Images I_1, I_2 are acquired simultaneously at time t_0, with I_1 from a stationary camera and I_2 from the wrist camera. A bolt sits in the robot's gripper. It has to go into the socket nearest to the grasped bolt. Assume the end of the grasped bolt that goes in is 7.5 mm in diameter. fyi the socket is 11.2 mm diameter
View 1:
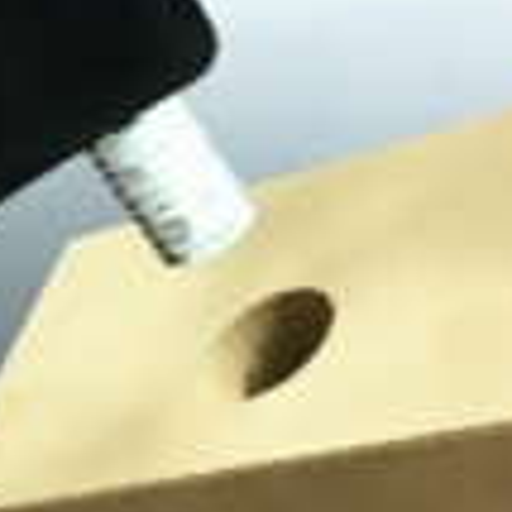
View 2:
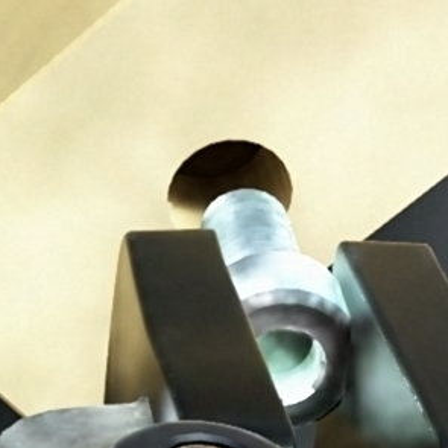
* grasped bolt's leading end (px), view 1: (206, 231)
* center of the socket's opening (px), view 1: (265, 344)
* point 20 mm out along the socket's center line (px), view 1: (98, 144)
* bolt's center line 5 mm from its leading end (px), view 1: (168, 176)
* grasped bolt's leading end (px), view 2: (244, 230)
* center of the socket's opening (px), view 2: (229, 195)
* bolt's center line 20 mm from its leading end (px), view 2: (275, 341)
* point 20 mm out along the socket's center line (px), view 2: (264, 314)
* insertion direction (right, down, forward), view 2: [-0.04, -0.53, 0.85]
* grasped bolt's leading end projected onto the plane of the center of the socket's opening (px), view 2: (228, 176)
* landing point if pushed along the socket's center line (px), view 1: (284, 326)
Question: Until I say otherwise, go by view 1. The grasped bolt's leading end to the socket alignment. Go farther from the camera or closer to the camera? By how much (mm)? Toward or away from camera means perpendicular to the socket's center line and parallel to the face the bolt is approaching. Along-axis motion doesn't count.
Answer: 0 mm
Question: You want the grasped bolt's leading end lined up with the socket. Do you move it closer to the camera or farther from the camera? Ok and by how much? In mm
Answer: 0 mm
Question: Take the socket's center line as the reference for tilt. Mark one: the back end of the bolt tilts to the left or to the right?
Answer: right
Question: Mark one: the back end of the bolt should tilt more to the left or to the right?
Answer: left
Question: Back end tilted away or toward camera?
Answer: away
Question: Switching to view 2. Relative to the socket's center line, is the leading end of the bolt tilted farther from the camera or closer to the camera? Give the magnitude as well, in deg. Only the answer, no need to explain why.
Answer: farther, 5 degrees
